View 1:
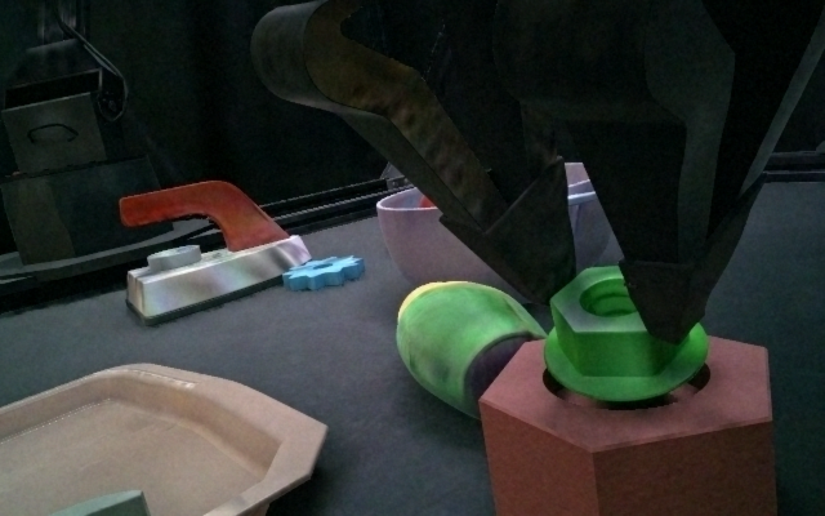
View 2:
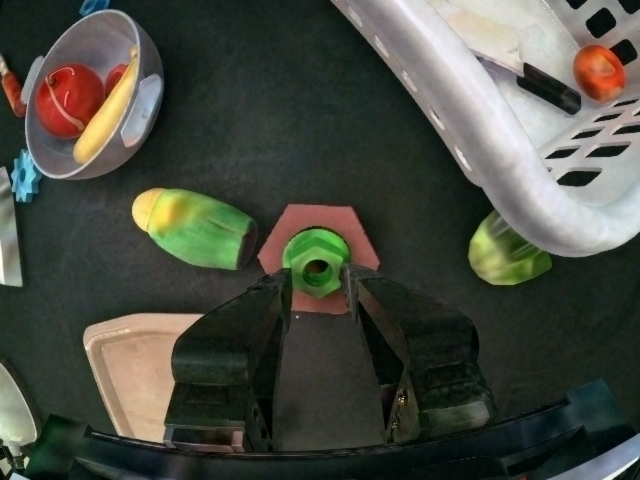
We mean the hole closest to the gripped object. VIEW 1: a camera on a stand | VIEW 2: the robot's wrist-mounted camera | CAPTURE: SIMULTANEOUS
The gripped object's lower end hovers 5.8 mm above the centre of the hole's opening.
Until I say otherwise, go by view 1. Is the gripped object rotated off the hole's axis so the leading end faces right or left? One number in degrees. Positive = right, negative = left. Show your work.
Leading end at (622, 347)
10 mm back along its center line: (616, 309)
If it were straight, that would be at (617, 302)
The difference has a component of 2.1 px left
At about 5.06 px/mm, that's 2.1 / 5.06 = 0.4 mm
Its rear end leans asin(0.4 / 10) = 2° that way, so its leading end points right
=> 2
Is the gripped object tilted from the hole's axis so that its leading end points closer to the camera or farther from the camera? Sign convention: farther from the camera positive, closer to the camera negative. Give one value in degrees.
17
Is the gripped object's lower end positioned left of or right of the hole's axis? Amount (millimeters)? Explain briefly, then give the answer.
Leading end at (622, 347), hole at (622, 372)
Gap along the axis ≈ 5.8 mm
Pushed straight in, it lands at (625, 372)
Its miss has a component of 2.3 px right
Scale that way ≈ 4.89 px/mm
Offset = 2.3 / 4.89 = 0.5 mm
=> right, 0.5 mm
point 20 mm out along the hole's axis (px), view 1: (613, 283)
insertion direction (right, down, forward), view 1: [0.17, 0.96, 0.21]
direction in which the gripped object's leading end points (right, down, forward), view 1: [0.28, 0.84, 0.46]
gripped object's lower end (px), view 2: (316, 261)
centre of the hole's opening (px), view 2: (317, 260)
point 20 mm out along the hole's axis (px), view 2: (311, 266)
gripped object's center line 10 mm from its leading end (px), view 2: (317, 270)
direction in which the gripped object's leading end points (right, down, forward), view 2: [-0.04, -0.33, 0.94]
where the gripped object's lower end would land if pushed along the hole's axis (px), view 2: (318, 259)
